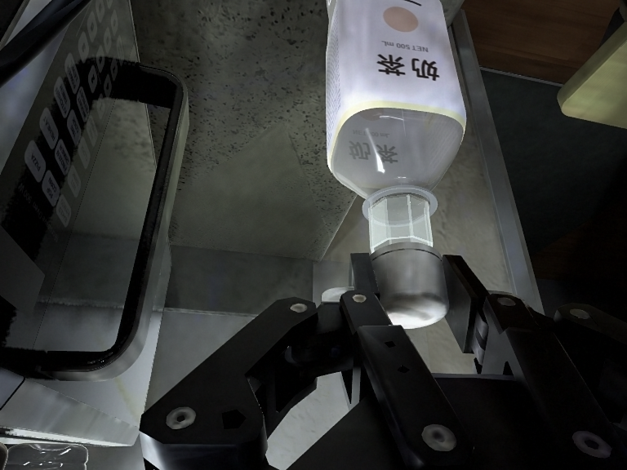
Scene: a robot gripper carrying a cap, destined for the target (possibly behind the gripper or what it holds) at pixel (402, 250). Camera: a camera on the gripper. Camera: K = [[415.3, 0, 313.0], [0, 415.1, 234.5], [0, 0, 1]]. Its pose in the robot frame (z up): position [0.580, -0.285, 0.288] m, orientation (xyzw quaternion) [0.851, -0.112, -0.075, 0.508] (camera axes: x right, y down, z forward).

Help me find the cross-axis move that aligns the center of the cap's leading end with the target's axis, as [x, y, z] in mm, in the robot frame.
[0.1, 2.5, 0.0]
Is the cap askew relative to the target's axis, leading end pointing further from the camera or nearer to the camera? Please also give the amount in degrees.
further, 7°
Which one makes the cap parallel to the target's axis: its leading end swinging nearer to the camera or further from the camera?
nearer
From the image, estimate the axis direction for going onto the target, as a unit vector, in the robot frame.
[0.00, 0.00, -1.00]
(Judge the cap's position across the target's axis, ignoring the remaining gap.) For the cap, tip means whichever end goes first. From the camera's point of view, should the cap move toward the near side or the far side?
Toward the near side.
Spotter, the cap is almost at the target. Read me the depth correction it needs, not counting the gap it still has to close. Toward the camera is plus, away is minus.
+2.5 mm
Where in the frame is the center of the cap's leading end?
x=403, y=263
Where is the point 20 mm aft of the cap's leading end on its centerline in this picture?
x=407, y=307
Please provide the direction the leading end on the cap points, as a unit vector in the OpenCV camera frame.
[0.04, -0.82, 0.58]
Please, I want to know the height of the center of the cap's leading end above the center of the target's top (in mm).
4.4 mm
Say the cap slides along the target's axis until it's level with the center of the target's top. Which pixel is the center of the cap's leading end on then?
x=402, y=253
